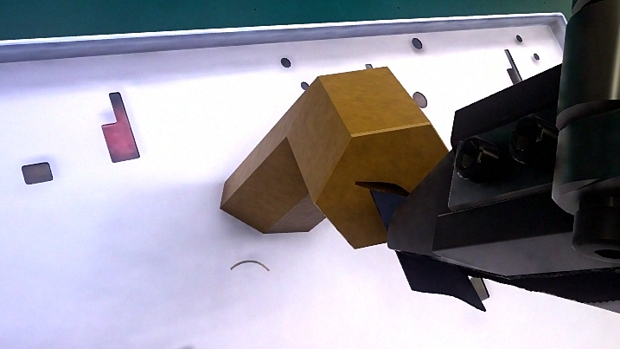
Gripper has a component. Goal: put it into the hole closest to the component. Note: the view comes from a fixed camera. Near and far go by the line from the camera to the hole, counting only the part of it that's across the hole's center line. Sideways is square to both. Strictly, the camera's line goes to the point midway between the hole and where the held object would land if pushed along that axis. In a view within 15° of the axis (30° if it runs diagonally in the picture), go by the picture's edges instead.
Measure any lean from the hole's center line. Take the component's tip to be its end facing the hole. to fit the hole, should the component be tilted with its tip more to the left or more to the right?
left
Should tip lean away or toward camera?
toward
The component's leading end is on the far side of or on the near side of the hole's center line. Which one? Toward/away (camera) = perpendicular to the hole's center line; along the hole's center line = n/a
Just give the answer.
Far side
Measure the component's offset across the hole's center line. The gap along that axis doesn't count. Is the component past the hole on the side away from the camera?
Yes
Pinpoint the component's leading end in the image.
x=402, y=198
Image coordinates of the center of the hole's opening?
x=391, y=189
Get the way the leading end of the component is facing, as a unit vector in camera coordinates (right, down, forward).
[-0.20, -0.47, 0.86]
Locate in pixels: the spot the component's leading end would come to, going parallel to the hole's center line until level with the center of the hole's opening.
x=397, y=190
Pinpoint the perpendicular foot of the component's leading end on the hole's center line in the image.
x=396, y=198
